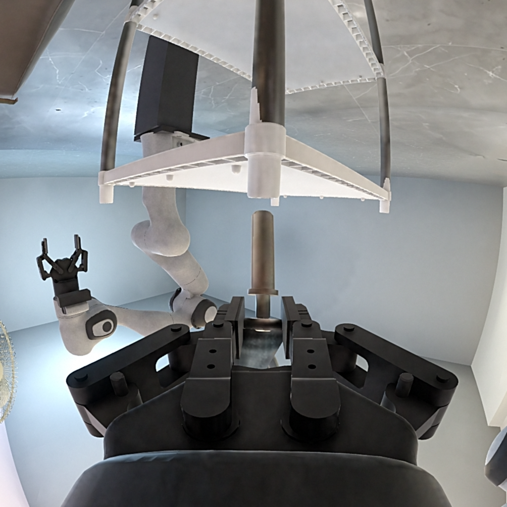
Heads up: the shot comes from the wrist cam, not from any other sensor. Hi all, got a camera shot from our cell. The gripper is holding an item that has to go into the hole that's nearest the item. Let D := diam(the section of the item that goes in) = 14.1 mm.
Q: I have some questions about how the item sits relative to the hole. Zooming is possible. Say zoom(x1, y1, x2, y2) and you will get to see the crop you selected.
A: zoom(210, 190, 320, 300)
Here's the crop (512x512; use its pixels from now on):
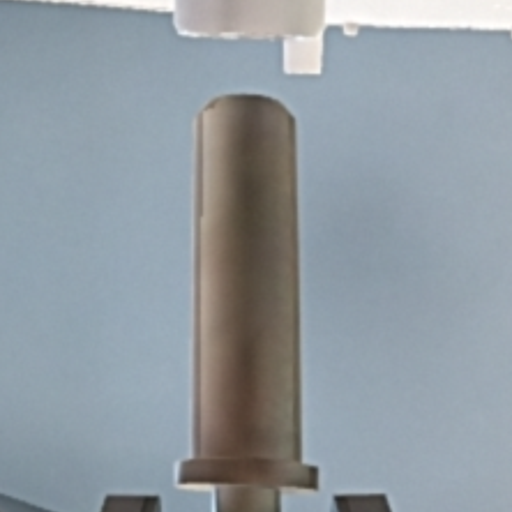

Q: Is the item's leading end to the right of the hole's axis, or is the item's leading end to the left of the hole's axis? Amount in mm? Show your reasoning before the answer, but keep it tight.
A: Leading end at (244, 104), hole at (248, 36)
Gap along the axis ≈ 9.2 mm
Pushed straight in, it lands at (247, 36)
Its miss has a component of 1.4 px left
Scale that way ≈ 7.47 px/mm
Offset = 1.4 / 7.47 = 0.2 mm
Answer: 0.2 mm left

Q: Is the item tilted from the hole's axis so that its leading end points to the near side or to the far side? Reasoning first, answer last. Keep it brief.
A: If it were straight, the item would be seen about 91° from end-on
It's seen about 72° from end-on
Its tail end leans 91 - 72 = 19° to the near side, so its leading end points to the far side
Answer: far side

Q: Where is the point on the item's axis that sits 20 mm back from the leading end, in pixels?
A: (240, 250)

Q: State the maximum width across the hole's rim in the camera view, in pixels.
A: 113

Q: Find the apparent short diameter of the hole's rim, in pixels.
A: 5

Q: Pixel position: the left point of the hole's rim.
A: (191, 34)

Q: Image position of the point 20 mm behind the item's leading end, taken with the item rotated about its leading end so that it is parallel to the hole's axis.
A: (239, 251)

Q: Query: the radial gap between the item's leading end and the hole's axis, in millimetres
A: 0.5
